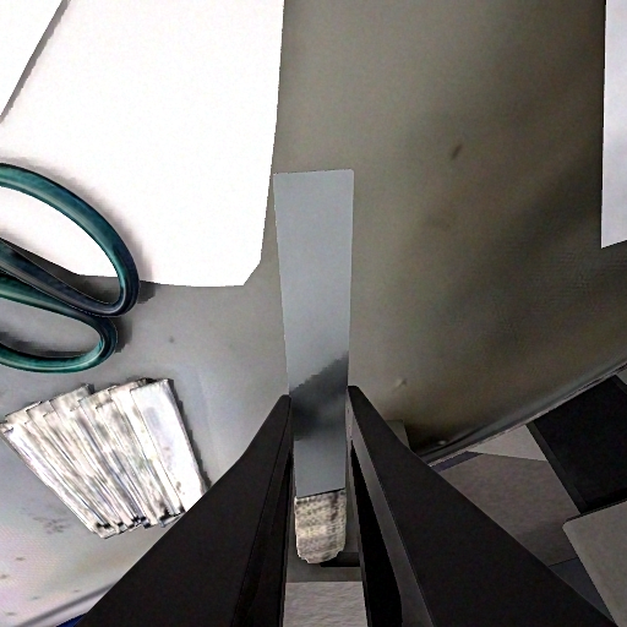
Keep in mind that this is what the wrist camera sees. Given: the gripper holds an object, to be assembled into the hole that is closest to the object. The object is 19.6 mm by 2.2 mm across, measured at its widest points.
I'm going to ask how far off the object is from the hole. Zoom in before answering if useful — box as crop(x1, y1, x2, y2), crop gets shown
crop(210, 417, 420, 627)
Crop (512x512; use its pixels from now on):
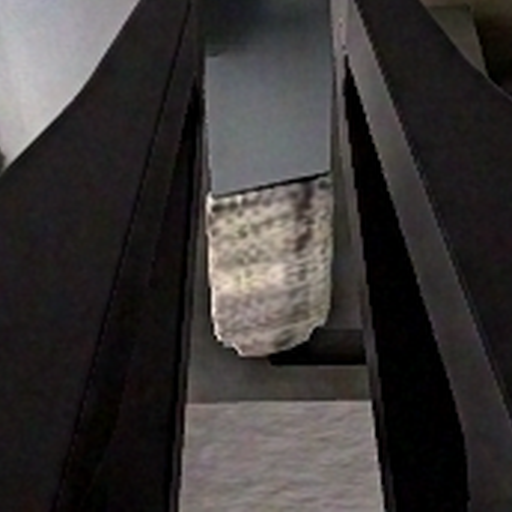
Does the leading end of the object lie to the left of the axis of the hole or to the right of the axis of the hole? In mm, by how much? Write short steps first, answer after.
Leading end at (273, 346), hole at (334, 346)
Gap along the axis ≈ 0.5 mm
Pushed straight in, it lands at (273, 348)
Its miss has a component of 60.9 px to the left
Scale that way ≈ 5.98 px/mm
Offset = 60.9 / 5.98 = 10.2 mm
=> Left, 10.2 mm
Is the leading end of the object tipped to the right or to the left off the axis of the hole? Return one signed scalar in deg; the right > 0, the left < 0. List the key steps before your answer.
Leading end at (273, 346)
50 mm back along its center line: (269, 154)
If it were straight, that would be at (264, 160)
The difference has a component of 5.2 px to the right
At about 7.17 px/mm, that's 5.2 / 7.17 = 0.7 mm
Its rear end leans asin(0.7 / 50) = 1° that way, so its leading end points to the left
=> -1
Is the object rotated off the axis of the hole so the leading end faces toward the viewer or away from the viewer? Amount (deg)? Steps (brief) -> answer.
Leading end at (273, 346)
50 mm back along its center line: (269, 154)
If it were straight, that would be at (264, 160)
The difference has a component of 6.5 px away from the viewer
At about 6.5 px/mm, that's 6.5 / 6.5 = 1.0 mm
Its rear end leans asin(1.0 / 50) = 1° that way, so its leading end points toward the viewer
=> Toward, 1°
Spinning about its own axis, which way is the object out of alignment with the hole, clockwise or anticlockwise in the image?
It's out anticlockwise.
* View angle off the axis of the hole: 26°
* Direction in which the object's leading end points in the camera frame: [0.02, 0.86, 0.51]
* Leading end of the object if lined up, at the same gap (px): (334, 345)
